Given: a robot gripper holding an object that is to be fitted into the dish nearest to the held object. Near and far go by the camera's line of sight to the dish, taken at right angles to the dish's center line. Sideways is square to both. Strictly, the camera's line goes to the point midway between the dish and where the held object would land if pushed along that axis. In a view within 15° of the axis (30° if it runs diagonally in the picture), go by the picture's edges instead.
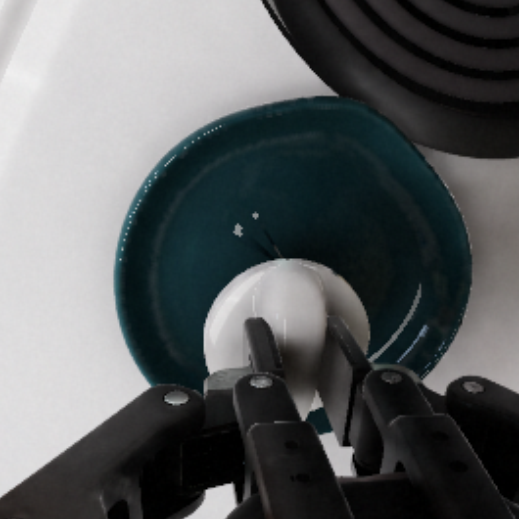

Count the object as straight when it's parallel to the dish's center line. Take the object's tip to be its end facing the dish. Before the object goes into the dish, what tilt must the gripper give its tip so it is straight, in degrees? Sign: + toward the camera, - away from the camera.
+2.9°
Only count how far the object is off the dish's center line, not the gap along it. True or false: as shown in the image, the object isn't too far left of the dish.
False
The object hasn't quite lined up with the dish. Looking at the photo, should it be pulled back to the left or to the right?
It should be pulled back to the right.
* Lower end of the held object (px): [285, 337]
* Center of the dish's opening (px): [306, 291]
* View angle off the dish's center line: 26.8 degrees
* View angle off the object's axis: 27.0 degrees
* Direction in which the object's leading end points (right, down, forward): [-0.01, -0.39, 0.92]
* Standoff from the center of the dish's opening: 21.2 mm
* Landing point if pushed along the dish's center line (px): [273, 308]
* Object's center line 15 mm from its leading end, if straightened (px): [295, 362]
